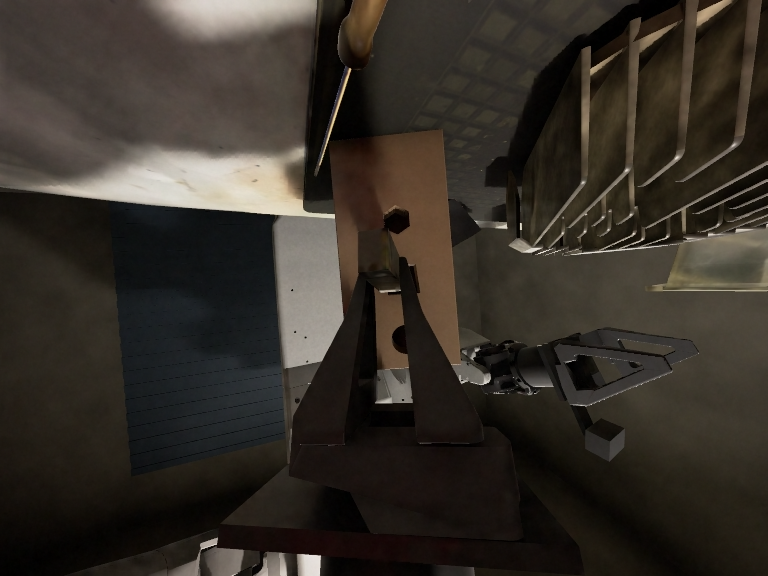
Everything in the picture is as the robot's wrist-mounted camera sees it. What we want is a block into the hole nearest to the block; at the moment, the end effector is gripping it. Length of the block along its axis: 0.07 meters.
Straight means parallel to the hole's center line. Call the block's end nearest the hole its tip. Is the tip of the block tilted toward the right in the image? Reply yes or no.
yes

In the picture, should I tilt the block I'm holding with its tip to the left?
Yes

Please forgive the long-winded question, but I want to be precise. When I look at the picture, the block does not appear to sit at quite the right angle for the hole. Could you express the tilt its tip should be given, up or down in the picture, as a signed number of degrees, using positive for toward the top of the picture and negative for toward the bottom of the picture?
+9°

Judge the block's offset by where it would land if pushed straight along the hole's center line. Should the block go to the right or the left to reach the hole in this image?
The right
